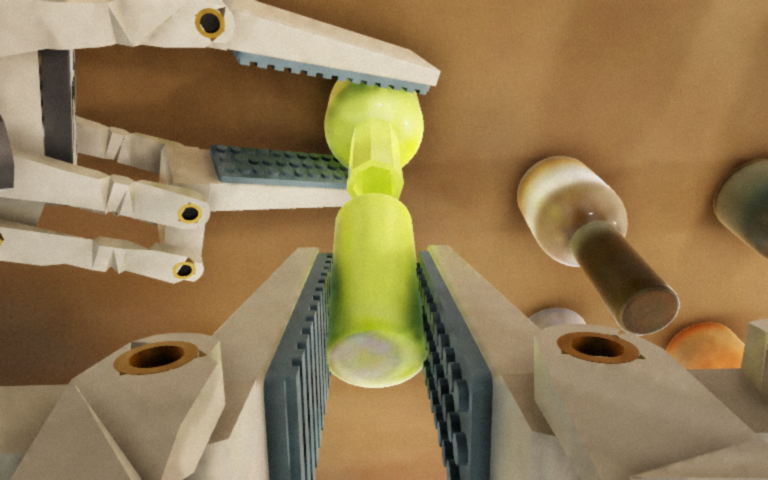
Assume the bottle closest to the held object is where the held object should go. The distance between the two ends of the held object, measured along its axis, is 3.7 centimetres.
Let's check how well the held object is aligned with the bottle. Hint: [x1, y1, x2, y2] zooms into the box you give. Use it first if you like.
[200, 90, 490, 380]
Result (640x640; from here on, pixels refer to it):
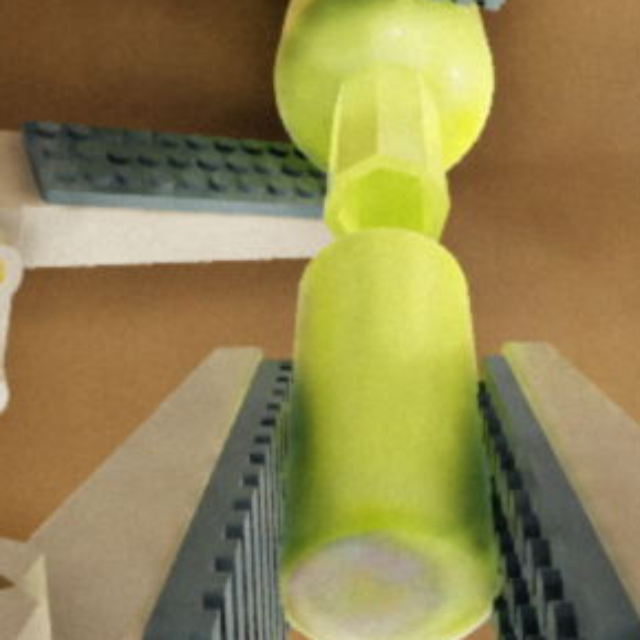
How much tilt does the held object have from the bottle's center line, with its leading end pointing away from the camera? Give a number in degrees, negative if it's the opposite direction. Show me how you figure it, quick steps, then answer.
Leading end at (383, 292)
30 mm back along its center line: (386, 526)
If it were straight, that would be at (386, 473)
The difference has a component of 57.5 px farther from the camera
At about 10.24 px/mm, that's 57.5 / 10.24 = 5.6 mm
Its rear end leans asin(5.6 / 30) = 11° that way, so its leading end points closer to the camera
Answer: -11
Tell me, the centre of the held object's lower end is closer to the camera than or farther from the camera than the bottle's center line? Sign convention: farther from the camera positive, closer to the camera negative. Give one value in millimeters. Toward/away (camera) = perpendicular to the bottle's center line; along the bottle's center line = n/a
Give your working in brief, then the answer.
Leading end at (383, 292), bottle at (386, 212)
Gap along the axis ≈ 6.4 mm
Pushed straight on, it lands at (382, 264)
Its miss has a component of 51.4 px farther from the camera
Scale that way ≈ 8.83 px/mm
Offset = 51.4 / 8.83 = 5.8 mm
Answer: 5.8
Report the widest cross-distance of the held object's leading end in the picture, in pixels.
167
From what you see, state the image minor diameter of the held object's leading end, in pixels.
131
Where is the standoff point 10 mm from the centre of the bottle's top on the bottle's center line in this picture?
(387, 255)
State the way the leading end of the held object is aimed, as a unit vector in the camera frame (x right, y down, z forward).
[-0.03, -0.65, 0.76]
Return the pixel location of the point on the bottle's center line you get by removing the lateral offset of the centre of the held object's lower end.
(387, 238)
